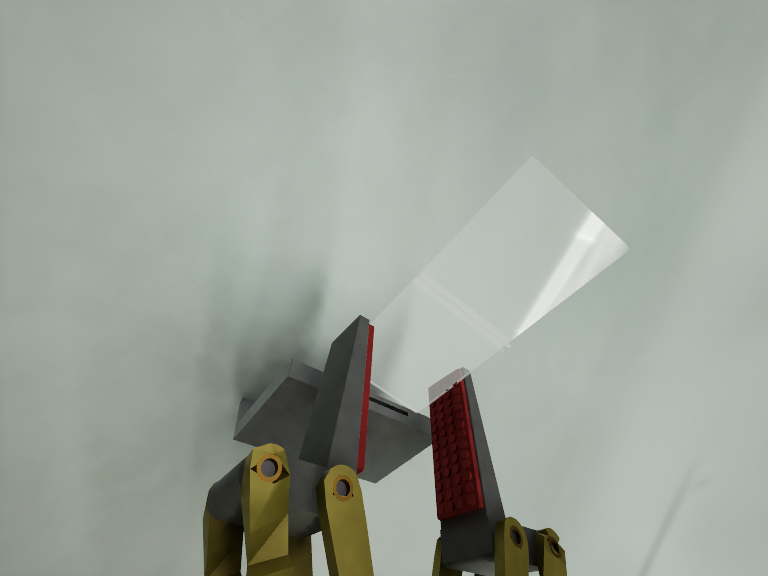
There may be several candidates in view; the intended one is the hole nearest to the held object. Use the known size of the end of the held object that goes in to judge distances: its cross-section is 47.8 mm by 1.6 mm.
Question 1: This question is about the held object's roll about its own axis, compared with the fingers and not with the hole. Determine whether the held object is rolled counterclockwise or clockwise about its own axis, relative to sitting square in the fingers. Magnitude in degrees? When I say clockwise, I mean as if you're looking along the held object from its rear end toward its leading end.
12° clockwise

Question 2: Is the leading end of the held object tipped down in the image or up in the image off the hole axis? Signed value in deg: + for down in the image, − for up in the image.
0

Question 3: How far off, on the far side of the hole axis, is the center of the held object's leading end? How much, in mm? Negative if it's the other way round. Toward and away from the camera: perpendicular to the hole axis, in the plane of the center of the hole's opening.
1.5

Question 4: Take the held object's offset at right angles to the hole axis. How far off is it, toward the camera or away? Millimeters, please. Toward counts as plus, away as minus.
-1.5 mm

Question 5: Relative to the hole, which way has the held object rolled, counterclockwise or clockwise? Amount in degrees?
12° clockwise

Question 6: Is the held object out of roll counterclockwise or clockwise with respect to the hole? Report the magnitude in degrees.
12° clockwise
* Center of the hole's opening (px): [368, 397]
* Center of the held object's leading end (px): [378, 387]
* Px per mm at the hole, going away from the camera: 1.4
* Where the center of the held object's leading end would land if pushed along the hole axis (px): [369, 395]
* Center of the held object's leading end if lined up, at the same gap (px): [377, 389]
